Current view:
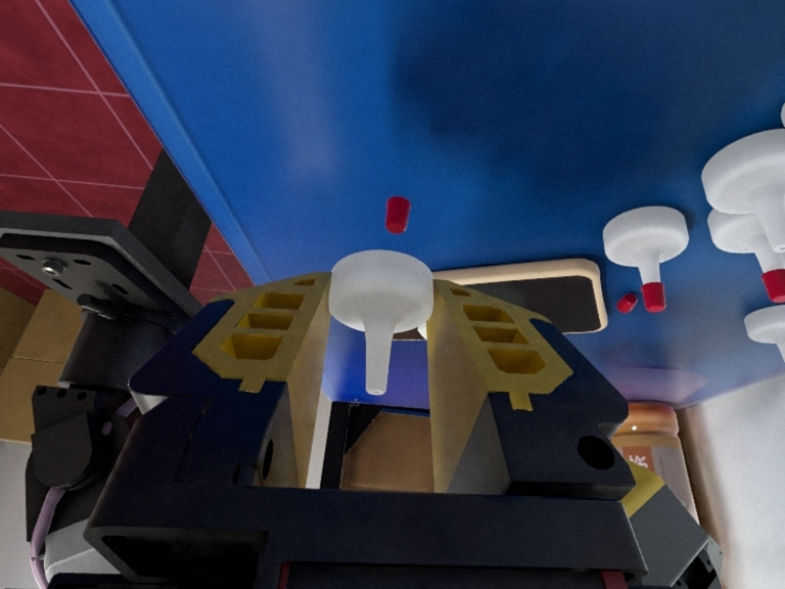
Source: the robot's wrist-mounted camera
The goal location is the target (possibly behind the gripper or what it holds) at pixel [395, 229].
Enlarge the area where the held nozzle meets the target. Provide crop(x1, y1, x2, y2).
crop(260, 220, 470, 430)
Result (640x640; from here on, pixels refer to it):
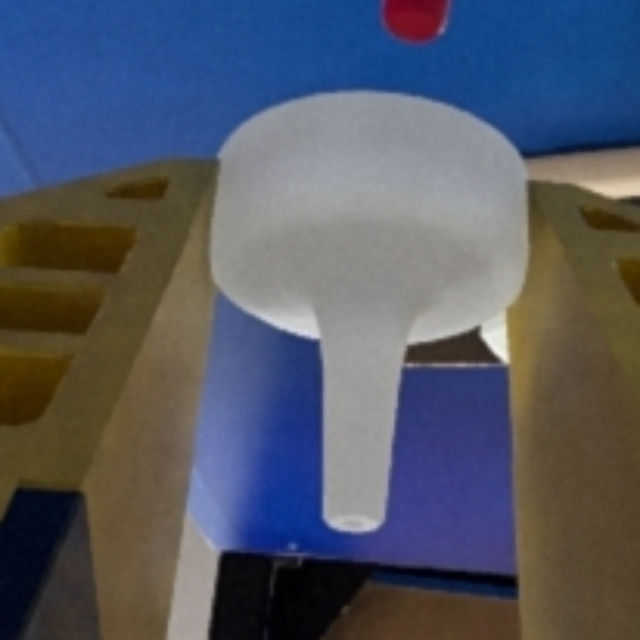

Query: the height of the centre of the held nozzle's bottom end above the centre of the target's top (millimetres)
20.8

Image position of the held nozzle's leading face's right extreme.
[527, 194]

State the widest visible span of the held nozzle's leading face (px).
314

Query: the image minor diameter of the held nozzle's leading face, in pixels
168

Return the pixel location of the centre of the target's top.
[413, 28]

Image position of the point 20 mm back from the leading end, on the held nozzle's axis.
[362, 360]

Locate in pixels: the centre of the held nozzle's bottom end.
[372, 183]

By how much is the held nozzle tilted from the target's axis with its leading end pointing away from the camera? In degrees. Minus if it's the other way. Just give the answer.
5

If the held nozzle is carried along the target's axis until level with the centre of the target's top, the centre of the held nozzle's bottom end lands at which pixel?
[394, 16]

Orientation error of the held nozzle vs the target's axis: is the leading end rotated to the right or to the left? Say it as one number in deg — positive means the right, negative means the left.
-4

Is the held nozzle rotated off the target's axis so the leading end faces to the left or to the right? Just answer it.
left

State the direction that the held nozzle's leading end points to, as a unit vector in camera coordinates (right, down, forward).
[0.03, -0.86, 0.51]

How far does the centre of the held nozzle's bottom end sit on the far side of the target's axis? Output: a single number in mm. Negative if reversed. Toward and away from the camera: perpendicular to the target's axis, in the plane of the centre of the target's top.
-1.8

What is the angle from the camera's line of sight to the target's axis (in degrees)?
56

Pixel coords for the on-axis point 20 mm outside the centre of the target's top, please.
[394, 187]

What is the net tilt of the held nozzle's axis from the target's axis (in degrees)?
6
